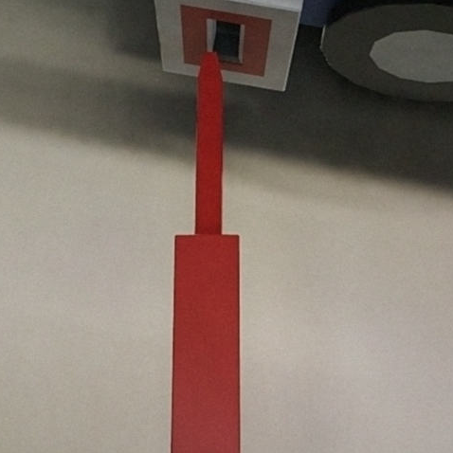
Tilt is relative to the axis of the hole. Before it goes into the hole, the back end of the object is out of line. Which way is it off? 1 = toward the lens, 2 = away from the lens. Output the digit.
1
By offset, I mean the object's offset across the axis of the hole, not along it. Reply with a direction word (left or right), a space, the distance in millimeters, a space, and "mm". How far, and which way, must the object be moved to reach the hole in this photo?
right 2 mm
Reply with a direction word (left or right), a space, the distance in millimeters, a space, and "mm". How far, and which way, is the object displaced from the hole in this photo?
left 2 mm
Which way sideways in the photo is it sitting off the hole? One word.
left
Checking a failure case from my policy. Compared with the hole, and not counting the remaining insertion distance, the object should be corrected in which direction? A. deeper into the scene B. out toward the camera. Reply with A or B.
B
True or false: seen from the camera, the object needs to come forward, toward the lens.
True
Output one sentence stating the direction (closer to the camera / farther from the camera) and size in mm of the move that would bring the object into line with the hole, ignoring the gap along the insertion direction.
Move it 4 mm closer to the camera.
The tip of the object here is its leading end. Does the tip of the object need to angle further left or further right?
Further right
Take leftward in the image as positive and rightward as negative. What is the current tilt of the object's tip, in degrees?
8.9°
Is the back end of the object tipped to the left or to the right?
right
